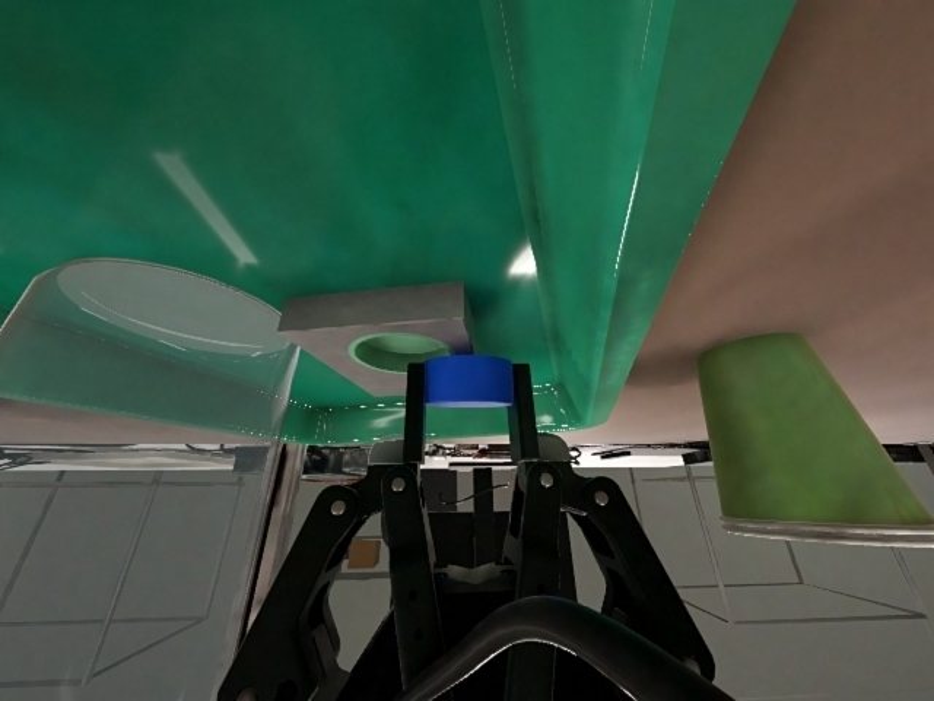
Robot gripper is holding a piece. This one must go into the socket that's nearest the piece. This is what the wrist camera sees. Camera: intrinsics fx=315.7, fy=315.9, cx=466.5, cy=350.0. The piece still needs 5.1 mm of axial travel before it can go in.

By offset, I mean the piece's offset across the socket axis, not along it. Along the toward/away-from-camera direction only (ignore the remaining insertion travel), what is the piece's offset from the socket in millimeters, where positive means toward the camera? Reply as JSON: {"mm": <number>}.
{"mm": 5}

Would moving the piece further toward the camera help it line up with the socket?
No

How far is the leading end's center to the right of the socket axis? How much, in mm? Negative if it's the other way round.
28

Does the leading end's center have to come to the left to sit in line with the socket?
yes

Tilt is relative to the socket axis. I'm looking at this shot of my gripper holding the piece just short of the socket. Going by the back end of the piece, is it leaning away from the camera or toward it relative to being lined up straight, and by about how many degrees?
Away from the camera, 10°

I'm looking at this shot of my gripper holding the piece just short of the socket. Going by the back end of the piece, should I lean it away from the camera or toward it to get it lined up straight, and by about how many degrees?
Toward the camera, 10°

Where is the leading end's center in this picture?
(467, 364)

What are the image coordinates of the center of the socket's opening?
(403, 356)

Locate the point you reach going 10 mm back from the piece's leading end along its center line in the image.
(467, 388)

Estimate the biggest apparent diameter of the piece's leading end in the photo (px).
90 px

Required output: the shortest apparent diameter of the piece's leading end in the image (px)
17 px

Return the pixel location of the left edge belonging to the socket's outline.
(355, 355)

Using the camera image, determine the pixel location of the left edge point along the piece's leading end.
(423, 363)

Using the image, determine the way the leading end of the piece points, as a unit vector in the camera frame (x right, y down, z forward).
[0.00, -0.97, 0.23]

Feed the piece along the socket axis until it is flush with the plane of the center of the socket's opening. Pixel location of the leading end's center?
(467, 353)

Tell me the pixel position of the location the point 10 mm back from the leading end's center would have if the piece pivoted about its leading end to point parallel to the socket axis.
(468, 387)
